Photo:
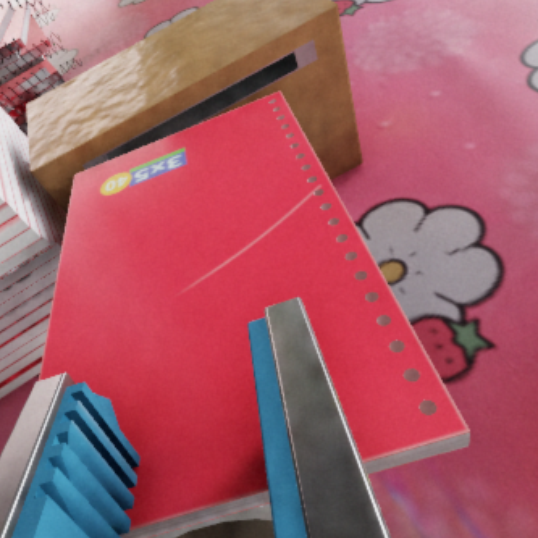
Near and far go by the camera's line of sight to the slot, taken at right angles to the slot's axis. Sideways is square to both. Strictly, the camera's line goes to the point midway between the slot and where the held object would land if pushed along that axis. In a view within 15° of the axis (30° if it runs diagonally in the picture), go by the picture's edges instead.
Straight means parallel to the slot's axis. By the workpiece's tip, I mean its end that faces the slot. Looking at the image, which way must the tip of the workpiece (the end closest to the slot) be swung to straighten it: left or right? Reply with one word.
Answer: left
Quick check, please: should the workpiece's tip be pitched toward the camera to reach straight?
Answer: Yes
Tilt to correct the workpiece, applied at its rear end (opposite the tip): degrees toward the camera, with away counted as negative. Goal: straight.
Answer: -5°
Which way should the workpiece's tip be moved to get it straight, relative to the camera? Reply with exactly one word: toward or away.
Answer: toward
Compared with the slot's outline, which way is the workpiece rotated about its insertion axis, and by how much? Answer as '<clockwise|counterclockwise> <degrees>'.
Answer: clockwise 2
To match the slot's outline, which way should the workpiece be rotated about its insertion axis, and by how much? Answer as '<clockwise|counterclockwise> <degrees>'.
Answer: counterclockwise 2
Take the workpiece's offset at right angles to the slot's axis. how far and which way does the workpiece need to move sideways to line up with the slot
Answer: 12.8 mm right
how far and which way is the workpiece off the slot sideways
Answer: 12.8 mm left
